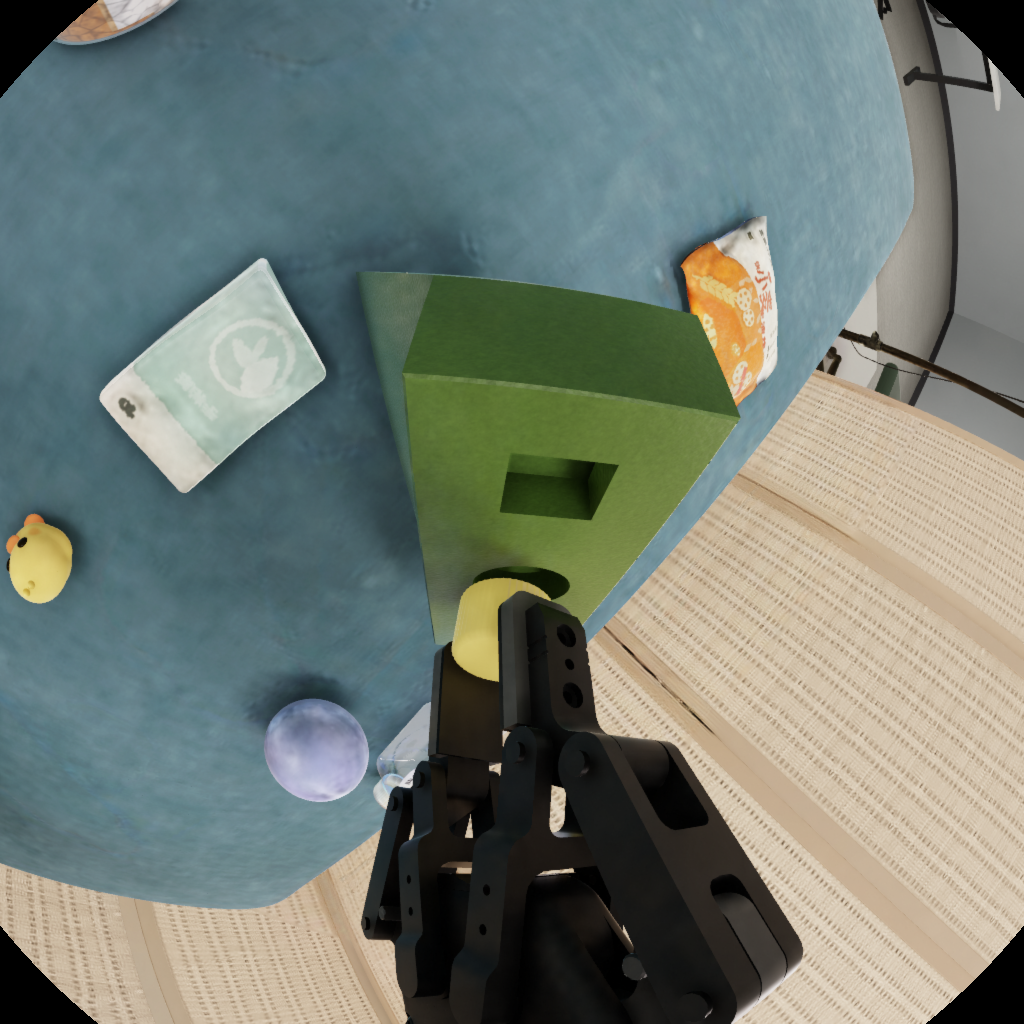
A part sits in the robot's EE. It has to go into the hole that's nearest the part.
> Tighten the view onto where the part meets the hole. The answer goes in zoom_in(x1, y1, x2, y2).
zoom_in(400, 510, 610, 720)
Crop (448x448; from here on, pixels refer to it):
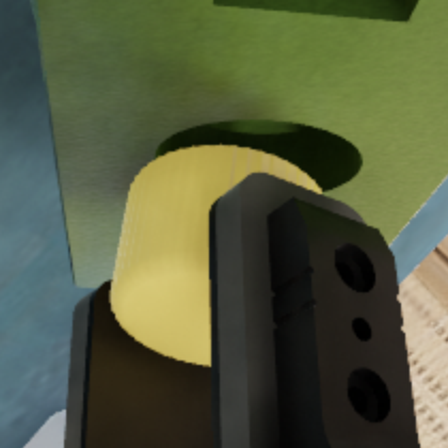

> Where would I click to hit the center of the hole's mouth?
(258, 163)

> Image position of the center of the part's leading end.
(228, 208)

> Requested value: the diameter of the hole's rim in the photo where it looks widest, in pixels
208

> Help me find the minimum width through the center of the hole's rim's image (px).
80

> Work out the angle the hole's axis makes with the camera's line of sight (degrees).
67.5

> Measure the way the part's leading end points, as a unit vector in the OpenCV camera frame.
[0.09, -0.65, 0.75]

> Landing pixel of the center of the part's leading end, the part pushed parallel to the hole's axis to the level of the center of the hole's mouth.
(229, 170)

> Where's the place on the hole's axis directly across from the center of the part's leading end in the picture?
(257, 202)

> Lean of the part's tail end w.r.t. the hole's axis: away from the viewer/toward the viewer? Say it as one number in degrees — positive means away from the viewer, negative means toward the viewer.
-17.1

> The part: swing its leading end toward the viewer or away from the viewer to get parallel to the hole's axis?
toward

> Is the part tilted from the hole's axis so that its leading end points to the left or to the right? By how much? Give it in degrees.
3.4° right

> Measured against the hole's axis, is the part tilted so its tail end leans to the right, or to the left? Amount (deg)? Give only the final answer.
3.4° left

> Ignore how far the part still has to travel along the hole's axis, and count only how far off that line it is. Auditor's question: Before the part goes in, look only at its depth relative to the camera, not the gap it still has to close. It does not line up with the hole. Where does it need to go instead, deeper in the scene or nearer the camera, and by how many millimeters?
Nearer the camera, 3.1 mm

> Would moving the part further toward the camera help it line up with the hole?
Yes
